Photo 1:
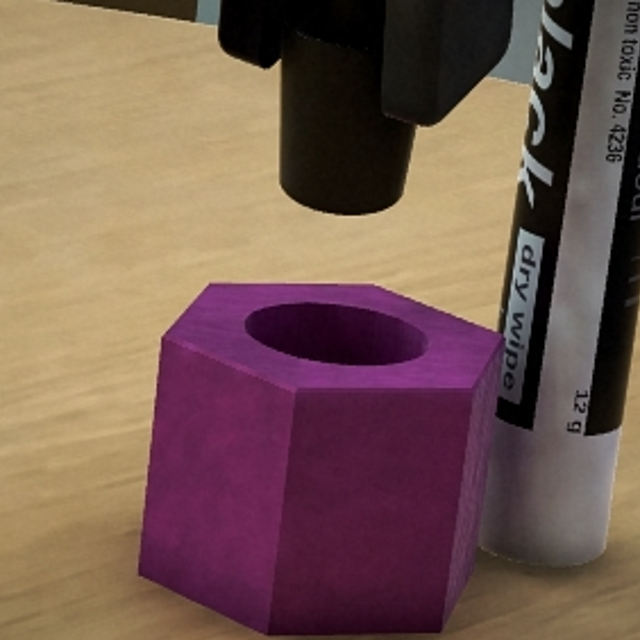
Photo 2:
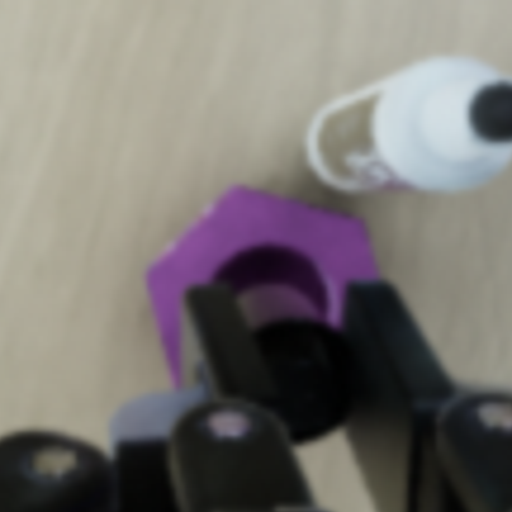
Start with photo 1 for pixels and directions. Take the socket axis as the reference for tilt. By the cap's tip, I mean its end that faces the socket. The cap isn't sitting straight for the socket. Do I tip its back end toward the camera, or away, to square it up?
Away

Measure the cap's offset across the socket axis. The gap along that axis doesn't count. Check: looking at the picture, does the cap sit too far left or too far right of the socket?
Too far left
